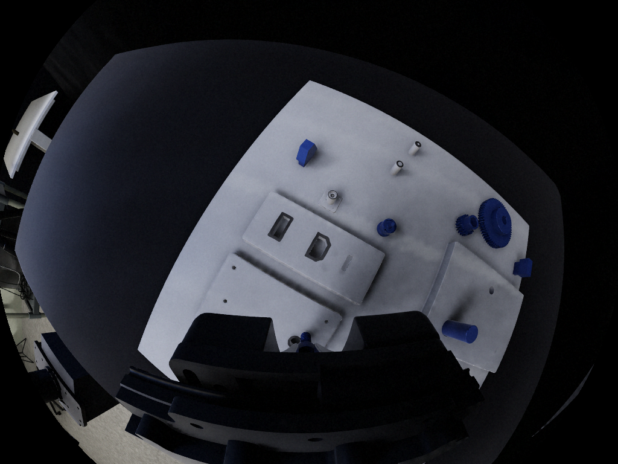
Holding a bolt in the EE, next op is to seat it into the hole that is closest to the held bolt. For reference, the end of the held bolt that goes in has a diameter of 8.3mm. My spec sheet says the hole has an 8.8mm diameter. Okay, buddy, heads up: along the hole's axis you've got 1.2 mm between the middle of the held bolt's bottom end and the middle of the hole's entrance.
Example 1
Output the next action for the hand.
Swing the bolt's back end 12.0° to the near side, pivoting on its leading end. Shift the bolt 8.6 mm left and 6.7 mm to the far side. Then push it straight in.
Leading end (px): (305, 335)
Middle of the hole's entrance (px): (295, 342)
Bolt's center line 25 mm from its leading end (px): (306, 351)
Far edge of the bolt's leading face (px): (305, 340)
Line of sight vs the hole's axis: 17.6°
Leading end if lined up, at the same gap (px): (295, 343)
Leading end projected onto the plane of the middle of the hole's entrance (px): (305, 335)
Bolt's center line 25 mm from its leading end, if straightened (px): (306, 345)
